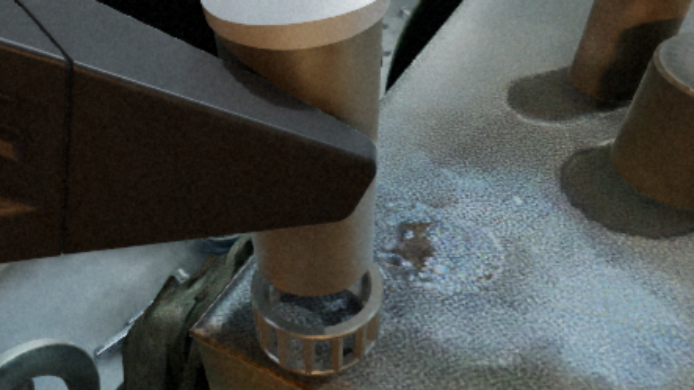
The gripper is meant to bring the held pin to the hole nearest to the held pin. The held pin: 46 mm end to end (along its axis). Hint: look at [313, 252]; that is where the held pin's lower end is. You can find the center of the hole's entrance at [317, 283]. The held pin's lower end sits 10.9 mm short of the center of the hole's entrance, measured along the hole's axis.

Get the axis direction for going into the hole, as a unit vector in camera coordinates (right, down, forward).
[0.04, 0.65, 0.76]
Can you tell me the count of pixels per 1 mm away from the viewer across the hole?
4.1
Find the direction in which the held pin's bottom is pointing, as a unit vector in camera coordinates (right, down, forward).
[0.08, 0.63, 0.77]
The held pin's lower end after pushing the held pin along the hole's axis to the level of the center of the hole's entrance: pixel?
[314, 293]
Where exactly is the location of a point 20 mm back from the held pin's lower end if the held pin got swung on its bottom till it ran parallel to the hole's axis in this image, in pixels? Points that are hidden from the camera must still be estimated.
[313, 157]
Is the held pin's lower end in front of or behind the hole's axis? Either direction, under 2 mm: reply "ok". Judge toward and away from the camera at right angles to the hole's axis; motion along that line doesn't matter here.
in front
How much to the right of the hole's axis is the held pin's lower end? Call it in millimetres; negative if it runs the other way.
-0.5
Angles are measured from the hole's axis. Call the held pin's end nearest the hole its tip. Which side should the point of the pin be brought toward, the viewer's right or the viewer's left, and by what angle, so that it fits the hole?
The viewer's left, 2°
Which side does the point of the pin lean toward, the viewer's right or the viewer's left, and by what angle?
The viewer's right, 2°
